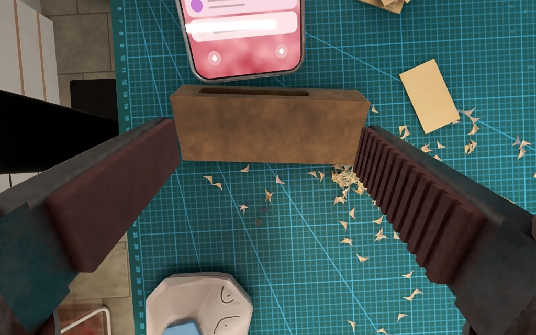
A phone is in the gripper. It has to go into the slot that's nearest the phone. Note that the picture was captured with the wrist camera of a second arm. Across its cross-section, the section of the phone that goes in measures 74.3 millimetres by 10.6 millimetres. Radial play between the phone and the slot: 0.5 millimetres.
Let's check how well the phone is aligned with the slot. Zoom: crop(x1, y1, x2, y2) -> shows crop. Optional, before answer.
crop(150, 0, 360, 210)
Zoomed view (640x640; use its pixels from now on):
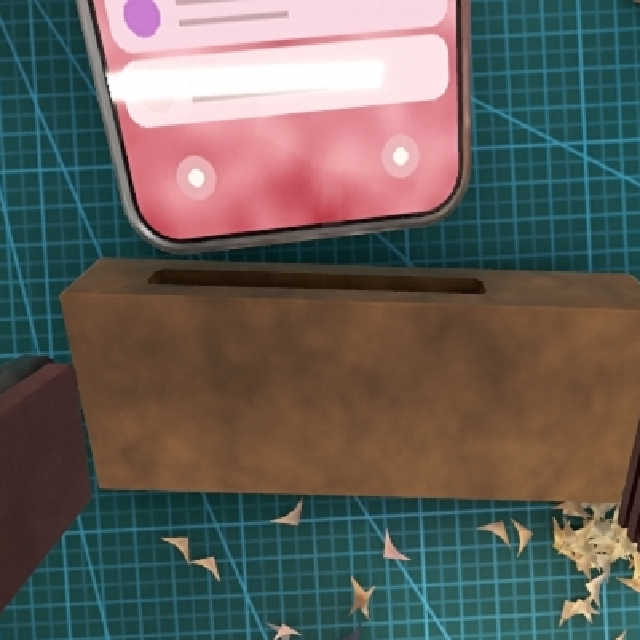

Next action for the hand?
Tilt the phone's back end 6° right and 5° closer to the camera, pivoting on its leading end. Roll it 10° clockwise, as seen from its back end. Shift the phone 2.8 mm right and 2.6 mm closer to the camera. Then slide it straight in.

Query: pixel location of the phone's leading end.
[305, 238]

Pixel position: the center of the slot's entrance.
[318, 281]

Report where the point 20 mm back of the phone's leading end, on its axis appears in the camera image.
[293, 137]

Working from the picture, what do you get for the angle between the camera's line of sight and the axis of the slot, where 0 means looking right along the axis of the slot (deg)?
73

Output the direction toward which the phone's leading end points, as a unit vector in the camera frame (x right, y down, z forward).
[0.08, 0.87, 0.49]

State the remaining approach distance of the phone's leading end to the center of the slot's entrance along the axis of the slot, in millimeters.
8.6 mm

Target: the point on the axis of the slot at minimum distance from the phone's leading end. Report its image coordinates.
[317, 241]

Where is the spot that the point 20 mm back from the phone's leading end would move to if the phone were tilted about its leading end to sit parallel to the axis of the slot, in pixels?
[303, 138]
